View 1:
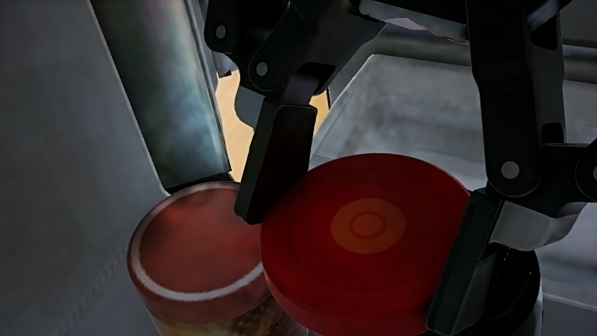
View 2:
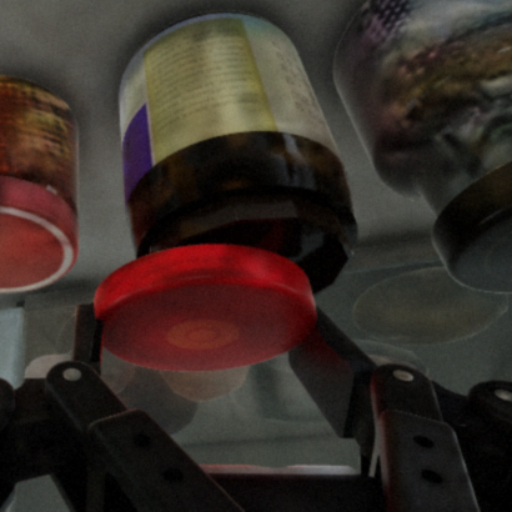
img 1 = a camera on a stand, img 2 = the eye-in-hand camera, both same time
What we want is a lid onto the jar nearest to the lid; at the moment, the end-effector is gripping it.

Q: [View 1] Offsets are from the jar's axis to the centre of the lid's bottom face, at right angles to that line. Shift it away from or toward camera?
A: Away

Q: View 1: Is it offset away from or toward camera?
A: Toward
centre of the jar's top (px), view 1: (428, 250)
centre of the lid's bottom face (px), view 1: (371, 249)
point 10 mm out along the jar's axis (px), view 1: (428, 228)
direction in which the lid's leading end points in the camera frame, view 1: [0.16, 0.73, 0.67]
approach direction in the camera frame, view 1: [0.14, 0.72, 0.68]
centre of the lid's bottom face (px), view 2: (198, 301)
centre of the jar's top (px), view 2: (247, 275)
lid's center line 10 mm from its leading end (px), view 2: (202, 331)
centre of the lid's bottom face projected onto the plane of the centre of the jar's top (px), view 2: (197, 293)
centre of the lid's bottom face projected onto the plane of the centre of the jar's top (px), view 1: (371, 255)
